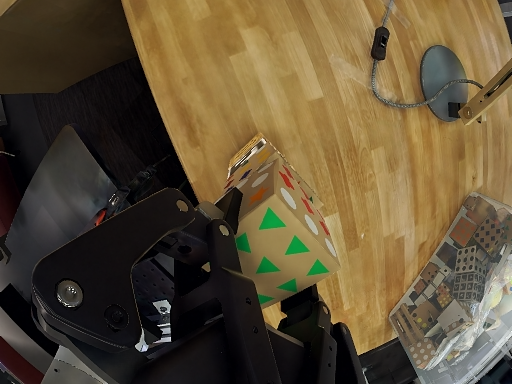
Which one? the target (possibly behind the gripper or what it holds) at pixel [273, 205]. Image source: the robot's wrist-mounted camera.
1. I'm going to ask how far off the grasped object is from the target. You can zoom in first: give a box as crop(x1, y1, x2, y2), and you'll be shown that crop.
crop(150, 110, 350, 310)
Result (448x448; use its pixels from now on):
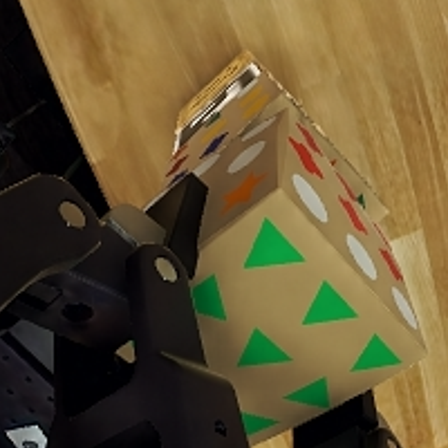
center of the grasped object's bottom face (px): [265, 224]
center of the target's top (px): [276, 213]
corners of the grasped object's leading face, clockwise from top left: [140, 206], [285, 102], [387, 240], [249, 320]
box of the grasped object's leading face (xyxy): [140, 102, 387, 320]
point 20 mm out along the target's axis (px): [285, 239]
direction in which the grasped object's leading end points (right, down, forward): [0.06, -0.43, 0.90]
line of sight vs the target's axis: 24°
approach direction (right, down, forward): [-0.06, -0.33, 0.94]
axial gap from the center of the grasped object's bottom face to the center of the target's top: 7.6 mm
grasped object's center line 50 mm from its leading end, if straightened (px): [290, 312]
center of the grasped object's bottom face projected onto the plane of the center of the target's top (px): [263, 215]
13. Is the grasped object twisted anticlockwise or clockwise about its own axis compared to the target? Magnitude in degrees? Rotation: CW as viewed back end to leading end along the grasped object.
clockwise, 5°
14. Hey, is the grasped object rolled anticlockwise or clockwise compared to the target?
clockwise
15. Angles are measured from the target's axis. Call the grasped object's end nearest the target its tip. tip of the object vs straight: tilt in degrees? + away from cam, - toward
-4°
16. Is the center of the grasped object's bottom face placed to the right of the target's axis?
no
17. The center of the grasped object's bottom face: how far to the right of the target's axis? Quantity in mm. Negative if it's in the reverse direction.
-4.3
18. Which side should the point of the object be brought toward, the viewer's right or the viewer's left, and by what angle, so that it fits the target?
The viewer's left, 8°
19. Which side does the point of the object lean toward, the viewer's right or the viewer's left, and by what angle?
The viewer's right, 8°
